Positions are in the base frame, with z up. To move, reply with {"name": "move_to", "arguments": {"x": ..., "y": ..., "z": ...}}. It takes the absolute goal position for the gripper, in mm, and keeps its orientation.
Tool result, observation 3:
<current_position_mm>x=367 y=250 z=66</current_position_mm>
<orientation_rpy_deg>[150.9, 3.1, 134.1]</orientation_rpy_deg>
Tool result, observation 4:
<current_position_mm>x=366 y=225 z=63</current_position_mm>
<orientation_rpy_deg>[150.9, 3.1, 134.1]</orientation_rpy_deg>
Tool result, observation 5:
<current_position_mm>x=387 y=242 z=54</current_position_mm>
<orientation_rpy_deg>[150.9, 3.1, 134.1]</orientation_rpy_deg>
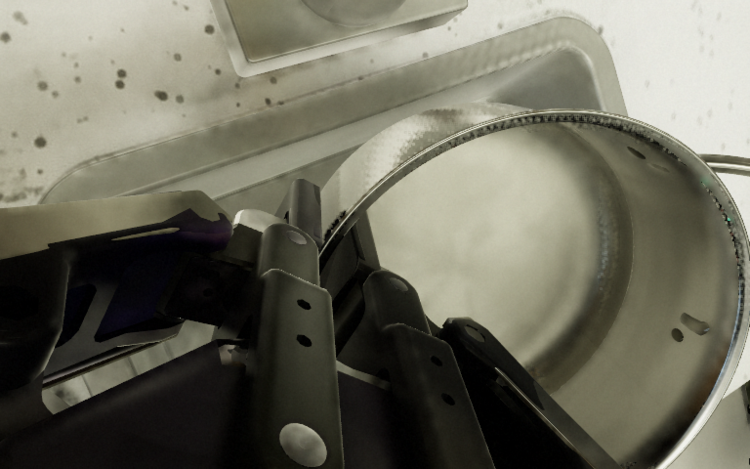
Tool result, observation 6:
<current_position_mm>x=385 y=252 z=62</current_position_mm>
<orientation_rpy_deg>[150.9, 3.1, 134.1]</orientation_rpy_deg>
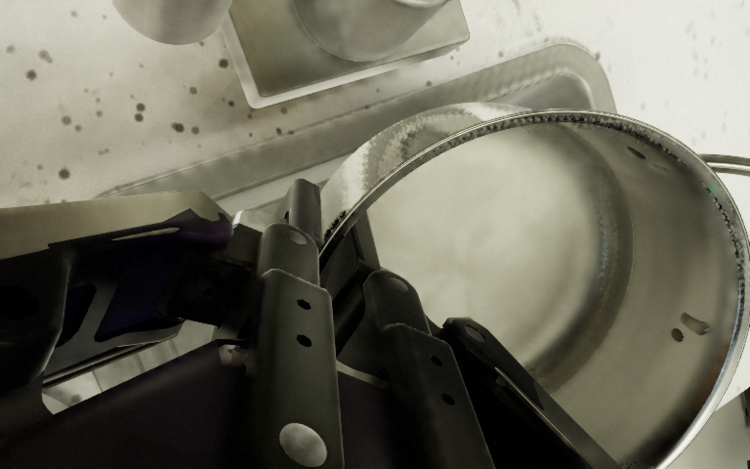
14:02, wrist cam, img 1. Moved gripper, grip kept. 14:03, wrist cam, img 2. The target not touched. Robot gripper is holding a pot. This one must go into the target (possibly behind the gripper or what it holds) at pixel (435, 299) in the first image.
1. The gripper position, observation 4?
x=366 y=225 z=63
